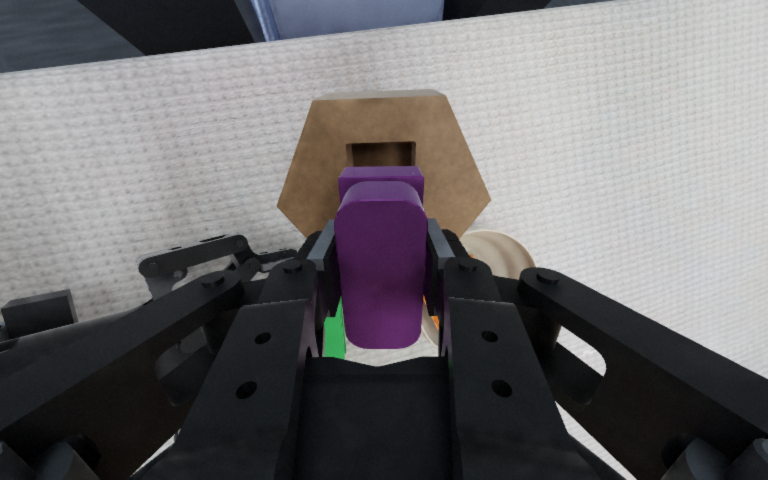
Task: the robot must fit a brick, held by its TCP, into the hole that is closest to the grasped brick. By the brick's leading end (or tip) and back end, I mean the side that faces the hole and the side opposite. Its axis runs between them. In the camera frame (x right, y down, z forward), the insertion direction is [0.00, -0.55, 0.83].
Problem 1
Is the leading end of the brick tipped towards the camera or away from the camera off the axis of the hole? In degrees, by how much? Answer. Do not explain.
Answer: Away, 7°

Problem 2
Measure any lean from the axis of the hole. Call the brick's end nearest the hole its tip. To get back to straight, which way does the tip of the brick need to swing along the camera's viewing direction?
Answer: Toward the camera

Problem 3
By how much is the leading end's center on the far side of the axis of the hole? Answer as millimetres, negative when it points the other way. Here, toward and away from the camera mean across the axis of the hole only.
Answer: 0

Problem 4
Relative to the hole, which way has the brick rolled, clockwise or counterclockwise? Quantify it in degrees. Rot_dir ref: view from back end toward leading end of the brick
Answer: Clockwise, 1°

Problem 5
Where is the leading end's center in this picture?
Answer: (382,235)

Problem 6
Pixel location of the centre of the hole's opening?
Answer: (383,203)

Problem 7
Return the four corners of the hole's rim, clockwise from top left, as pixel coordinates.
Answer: (345,143), (416,141), (412,250), (357,252)

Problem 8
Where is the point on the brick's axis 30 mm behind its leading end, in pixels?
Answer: (382,270)

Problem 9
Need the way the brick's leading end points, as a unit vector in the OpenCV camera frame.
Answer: [0.00, -0.45, 0.89]

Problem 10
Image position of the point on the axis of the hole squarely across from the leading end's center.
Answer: (382,235)

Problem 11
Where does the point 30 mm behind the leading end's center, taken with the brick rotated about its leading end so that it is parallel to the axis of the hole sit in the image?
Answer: (382,278)
